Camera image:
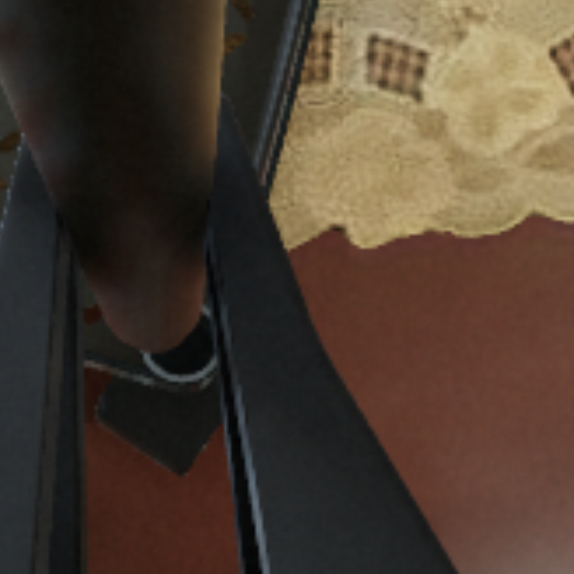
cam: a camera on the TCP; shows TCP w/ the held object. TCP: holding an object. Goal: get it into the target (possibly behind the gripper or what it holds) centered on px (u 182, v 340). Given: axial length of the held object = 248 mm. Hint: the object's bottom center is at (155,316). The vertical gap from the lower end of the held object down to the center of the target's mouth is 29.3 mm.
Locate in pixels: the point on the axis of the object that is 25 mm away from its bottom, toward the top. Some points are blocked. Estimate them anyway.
(151,292)
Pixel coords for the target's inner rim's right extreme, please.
(216,339)
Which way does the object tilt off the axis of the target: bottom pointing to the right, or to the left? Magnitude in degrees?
1° left
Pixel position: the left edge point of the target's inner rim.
(148,342)
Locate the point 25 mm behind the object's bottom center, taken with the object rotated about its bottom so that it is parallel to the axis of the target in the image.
(149,293)
